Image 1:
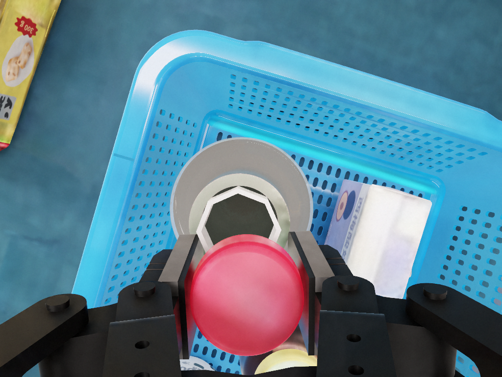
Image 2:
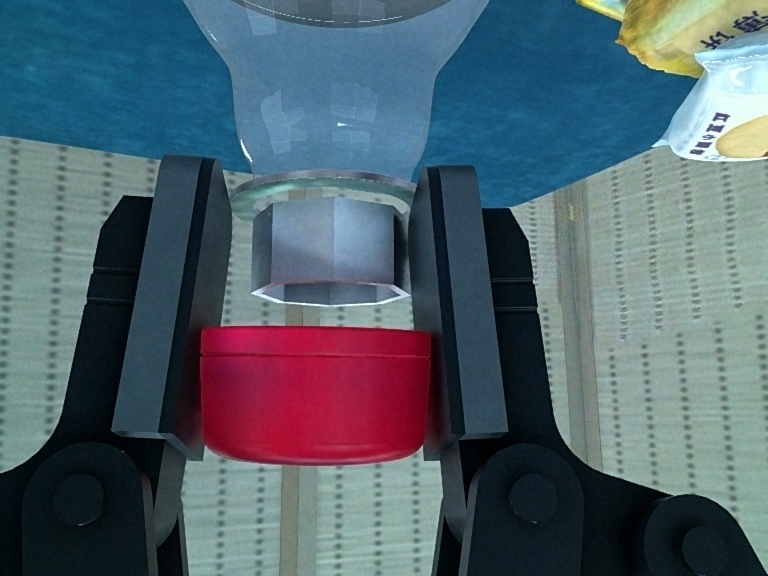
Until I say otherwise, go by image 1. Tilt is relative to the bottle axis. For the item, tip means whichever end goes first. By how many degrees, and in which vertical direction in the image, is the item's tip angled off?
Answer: 4° down
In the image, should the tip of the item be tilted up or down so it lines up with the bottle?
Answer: up
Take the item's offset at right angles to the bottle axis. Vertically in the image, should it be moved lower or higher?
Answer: Higher
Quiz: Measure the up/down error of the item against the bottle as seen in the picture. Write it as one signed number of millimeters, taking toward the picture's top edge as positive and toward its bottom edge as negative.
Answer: -15.2 mm
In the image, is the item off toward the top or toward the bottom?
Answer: Bottom
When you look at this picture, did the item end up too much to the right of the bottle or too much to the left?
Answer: right
